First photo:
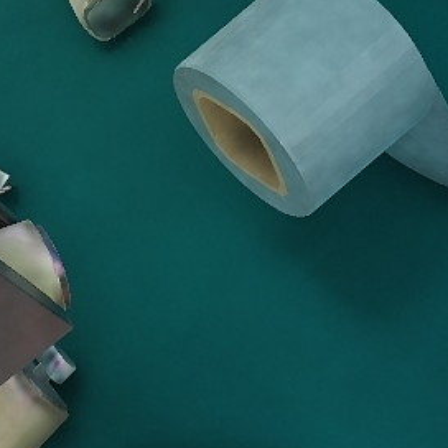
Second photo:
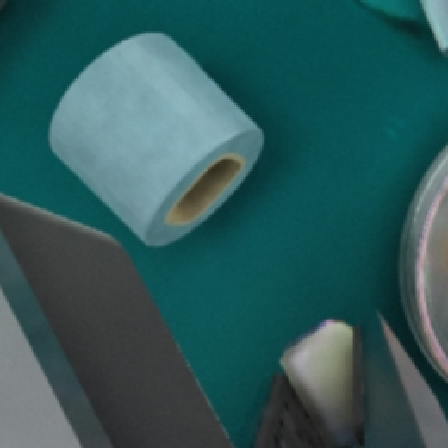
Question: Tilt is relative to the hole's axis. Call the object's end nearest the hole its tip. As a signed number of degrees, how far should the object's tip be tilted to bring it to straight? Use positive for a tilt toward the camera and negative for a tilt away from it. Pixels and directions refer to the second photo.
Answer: +14°
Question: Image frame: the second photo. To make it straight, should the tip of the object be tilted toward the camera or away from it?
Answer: The tip should be tilted 14° toward the camera.
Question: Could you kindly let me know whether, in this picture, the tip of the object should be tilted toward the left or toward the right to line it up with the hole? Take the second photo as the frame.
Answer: The tip should be tilted toward the left.
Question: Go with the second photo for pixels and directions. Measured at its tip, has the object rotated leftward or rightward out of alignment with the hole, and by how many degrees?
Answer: Rightward, 14°
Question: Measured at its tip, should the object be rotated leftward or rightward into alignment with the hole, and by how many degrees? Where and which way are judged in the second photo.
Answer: Leftward, 14°
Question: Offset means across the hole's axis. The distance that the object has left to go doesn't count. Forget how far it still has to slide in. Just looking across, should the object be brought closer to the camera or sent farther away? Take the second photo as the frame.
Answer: closer
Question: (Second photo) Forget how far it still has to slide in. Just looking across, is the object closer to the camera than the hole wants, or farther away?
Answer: farther away
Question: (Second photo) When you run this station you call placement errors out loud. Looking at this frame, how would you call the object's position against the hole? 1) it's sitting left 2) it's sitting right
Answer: 1
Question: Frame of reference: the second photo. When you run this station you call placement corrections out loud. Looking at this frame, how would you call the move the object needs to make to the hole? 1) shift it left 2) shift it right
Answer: 2
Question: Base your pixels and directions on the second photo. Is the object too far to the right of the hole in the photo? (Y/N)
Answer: N
